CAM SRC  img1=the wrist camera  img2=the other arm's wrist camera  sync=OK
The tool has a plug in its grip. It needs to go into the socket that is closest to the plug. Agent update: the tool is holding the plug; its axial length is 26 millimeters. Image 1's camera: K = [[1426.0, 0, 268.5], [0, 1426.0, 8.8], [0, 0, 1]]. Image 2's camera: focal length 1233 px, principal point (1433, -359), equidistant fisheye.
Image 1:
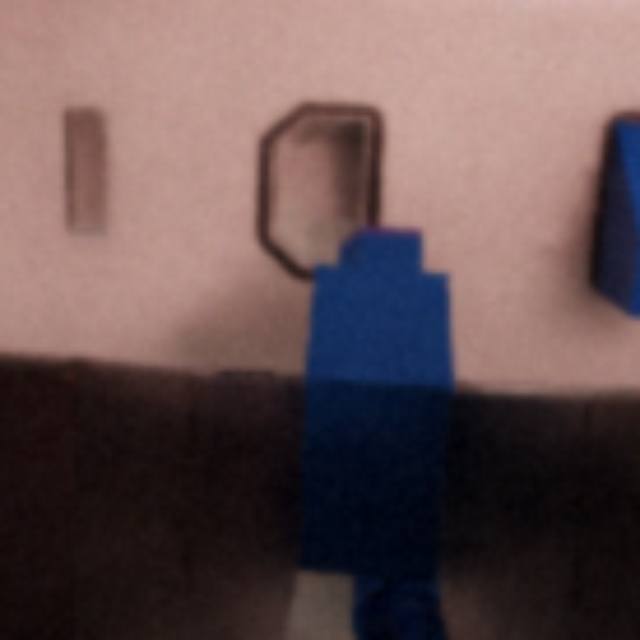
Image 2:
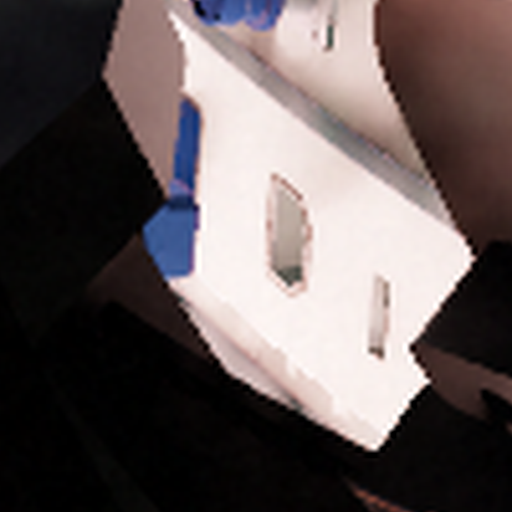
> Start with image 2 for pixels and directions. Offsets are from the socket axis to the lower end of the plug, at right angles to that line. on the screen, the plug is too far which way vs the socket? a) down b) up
b
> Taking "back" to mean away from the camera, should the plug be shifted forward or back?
forward
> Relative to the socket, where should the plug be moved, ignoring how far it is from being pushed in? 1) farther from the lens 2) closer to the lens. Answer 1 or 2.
2
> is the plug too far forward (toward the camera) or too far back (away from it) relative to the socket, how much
too far back, 5.0 mm
